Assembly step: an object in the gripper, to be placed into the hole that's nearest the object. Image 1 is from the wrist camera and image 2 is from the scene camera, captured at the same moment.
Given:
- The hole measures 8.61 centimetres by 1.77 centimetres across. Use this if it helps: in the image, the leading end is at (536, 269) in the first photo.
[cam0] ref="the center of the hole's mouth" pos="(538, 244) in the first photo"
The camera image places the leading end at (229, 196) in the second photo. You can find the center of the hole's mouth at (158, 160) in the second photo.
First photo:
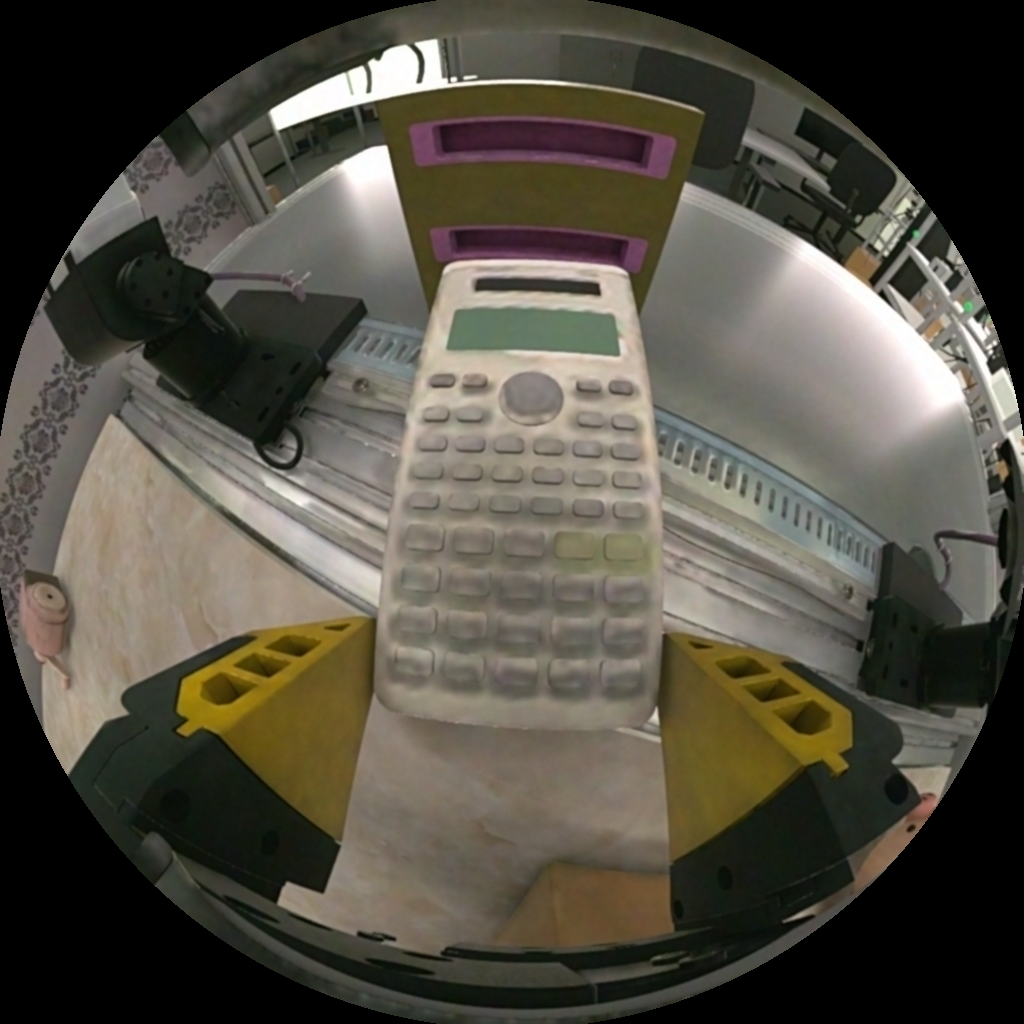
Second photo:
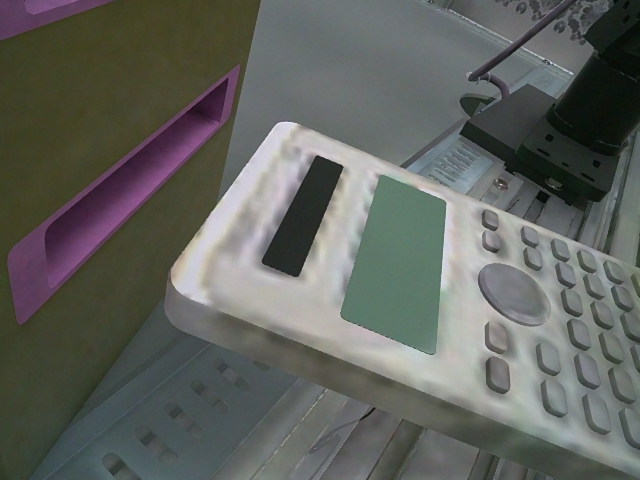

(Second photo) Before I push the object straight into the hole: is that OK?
Yes. It's lined up and straight, so slide it straight in.
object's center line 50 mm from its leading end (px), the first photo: (533, 345)
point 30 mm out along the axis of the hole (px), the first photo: (536, 278)
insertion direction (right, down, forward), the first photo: [0.08, -0.96, 0.28]
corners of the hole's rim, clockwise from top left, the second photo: (43, 229), (229, 76), (220, 123), (49, 291)
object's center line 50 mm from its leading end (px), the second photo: (403, 268)
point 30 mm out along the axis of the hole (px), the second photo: (264, 205)
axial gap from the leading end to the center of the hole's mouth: 20.5 mm
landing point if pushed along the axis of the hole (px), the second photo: (157, 166)
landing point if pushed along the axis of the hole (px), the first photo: (537, 247)
